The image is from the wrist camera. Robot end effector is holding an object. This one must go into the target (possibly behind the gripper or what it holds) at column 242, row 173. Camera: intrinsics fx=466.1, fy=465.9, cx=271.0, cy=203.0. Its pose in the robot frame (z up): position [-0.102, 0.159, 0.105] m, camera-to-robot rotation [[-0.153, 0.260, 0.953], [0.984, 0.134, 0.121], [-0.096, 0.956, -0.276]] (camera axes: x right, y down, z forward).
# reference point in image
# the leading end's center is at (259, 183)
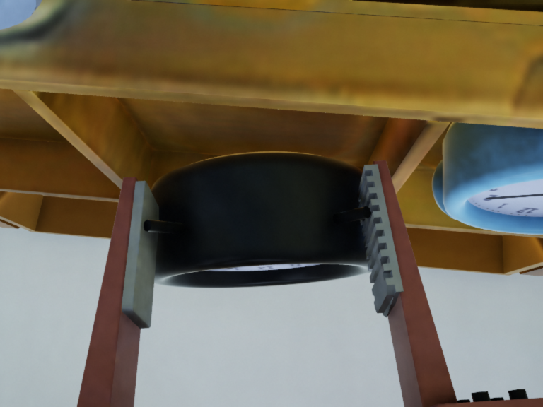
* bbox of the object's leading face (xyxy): [160, 148, 357, 207]
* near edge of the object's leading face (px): (266, 147)
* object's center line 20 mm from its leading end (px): (262, 232)
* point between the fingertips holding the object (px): (256, 187)
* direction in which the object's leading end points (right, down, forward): [-0.06, -0.97, 0.25]
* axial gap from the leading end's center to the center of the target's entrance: 7.2 mm
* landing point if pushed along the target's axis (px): (261, 167)

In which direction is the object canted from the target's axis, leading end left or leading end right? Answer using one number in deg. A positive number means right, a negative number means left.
-9.0

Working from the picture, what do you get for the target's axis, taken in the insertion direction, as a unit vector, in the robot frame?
[0.00, 0.00, -1.00]

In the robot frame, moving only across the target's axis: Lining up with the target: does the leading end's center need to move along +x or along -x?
+x

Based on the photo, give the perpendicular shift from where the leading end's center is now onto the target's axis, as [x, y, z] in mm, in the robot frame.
[10.8, -6.6, 0.0]

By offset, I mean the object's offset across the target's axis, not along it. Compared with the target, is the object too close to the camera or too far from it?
Too close

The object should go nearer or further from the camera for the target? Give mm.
Further, 10.3 mm.

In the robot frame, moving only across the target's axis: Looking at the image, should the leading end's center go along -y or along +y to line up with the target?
-y

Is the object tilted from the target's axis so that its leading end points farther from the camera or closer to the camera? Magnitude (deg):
0.9° closer
